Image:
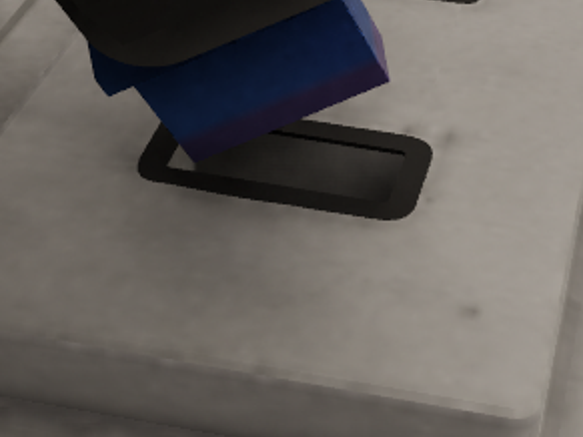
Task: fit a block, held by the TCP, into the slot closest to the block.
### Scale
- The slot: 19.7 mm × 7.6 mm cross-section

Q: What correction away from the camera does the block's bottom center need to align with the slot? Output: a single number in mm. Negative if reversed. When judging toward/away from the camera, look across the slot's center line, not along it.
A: -0.3

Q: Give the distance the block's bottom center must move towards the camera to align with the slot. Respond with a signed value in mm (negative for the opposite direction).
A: 0.3

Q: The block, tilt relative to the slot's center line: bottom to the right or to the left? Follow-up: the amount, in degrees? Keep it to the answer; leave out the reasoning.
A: right, 26°

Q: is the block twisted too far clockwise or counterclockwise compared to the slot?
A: counterclockwise

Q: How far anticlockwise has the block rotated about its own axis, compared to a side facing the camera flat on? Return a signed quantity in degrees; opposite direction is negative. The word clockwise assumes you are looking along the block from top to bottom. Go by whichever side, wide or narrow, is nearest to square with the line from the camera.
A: -17

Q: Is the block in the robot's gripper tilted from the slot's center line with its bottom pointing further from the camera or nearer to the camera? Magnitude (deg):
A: further, 4°

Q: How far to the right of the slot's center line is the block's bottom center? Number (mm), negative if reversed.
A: 0.2

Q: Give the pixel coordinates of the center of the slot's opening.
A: (287, 158)

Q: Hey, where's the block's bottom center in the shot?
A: (289, 99)

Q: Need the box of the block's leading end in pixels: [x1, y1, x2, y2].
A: [193, 36, 390, 164]

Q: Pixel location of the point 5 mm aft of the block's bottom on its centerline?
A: (261, 57)

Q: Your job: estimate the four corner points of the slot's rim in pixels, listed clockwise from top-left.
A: (191, 115), (407, 151), (388, 204), (162, 166)

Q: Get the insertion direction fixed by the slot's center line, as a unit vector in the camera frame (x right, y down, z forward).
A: [-0.10, 0.79, 0.60]

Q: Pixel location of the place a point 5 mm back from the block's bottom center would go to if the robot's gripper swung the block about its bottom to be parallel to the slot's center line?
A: (289, 50)

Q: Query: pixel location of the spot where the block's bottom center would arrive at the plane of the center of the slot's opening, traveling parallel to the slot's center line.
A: (290, 156)

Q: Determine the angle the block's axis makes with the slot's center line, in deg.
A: 27°
